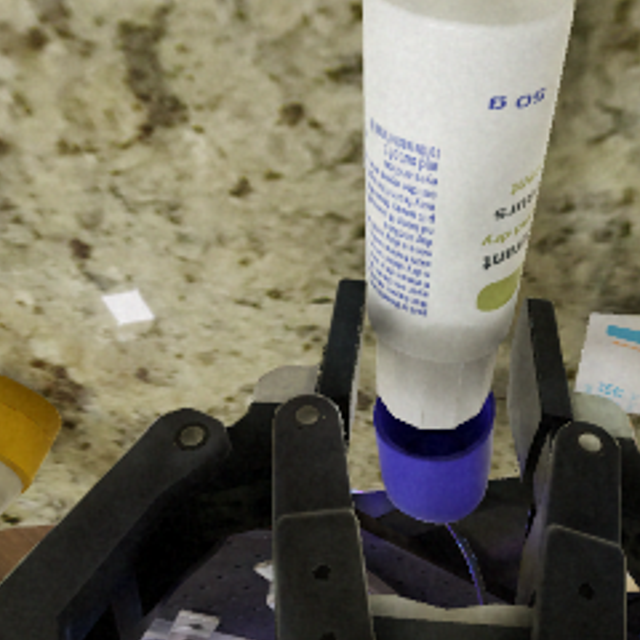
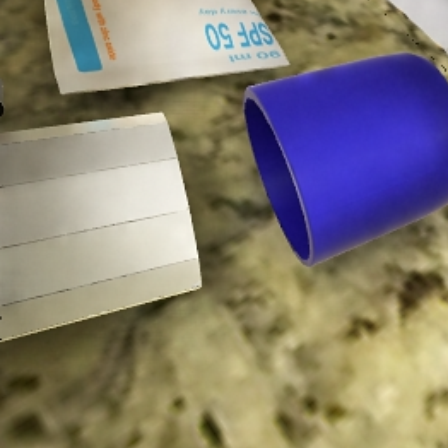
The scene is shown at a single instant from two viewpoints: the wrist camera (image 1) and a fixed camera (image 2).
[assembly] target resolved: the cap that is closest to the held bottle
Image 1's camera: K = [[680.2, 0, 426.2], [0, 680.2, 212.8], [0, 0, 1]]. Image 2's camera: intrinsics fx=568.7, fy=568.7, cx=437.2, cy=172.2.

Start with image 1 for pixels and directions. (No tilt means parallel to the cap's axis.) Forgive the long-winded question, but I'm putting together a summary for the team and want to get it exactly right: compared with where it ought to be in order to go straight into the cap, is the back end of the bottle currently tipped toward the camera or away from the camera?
Toward

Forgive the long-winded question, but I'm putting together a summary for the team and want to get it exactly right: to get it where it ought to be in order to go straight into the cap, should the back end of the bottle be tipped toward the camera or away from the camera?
Away

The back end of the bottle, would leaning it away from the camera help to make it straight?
Yes

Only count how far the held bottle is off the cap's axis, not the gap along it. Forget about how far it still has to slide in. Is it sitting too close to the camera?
Yes

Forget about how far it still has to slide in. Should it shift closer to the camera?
No

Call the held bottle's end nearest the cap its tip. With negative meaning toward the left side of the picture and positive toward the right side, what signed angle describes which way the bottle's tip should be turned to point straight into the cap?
+4.2°

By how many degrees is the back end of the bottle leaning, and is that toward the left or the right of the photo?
4.2°, toward the right.

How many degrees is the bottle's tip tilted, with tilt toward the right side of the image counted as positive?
-4.2°
